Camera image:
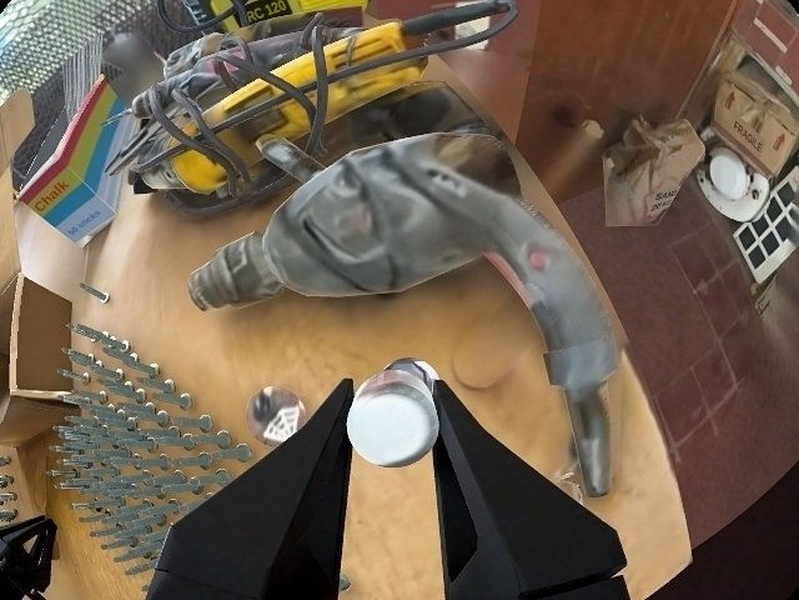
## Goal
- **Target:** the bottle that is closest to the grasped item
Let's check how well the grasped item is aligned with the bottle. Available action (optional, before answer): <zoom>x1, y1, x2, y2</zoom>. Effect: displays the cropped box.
<zoom>320, 330, 490, 500</zoom>
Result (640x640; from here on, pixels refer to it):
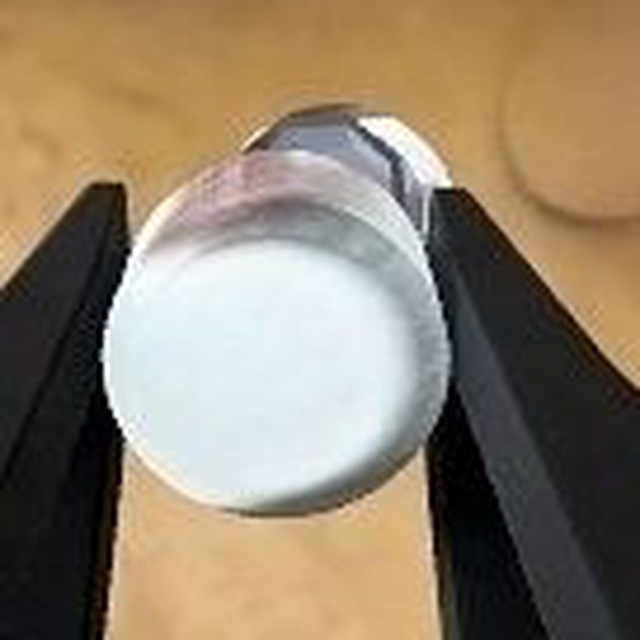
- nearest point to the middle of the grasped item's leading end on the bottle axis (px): (284,144)
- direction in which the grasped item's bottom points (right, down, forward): [0.00, 0.03, 1.00]

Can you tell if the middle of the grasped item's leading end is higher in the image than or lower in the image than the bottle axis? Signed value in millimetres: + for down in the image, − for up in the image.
14

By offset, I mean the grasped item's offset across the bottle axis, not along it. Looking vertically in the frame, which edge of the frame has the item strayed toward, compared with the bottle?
The bottom edge
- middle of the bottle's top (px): (319,198)

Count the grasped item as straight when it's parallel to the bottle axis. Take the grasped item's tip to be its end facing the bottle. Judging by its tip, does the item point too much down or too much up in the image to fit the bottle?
up

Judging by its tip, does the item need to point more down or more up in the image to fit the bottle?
down

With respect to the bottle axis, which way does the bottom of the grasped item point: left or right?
left

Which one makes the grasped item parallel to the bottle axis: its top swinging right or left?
left
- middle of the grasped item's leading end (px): (278,297)
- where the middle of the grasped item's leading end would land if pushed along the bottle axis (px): (316,313)

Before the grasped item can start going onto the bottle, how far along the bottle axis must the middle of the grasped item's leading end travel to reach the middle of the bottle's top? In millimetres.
Can't tell exactly from nearly end-on: probably 32 to 48 mm. A look from the side would help.
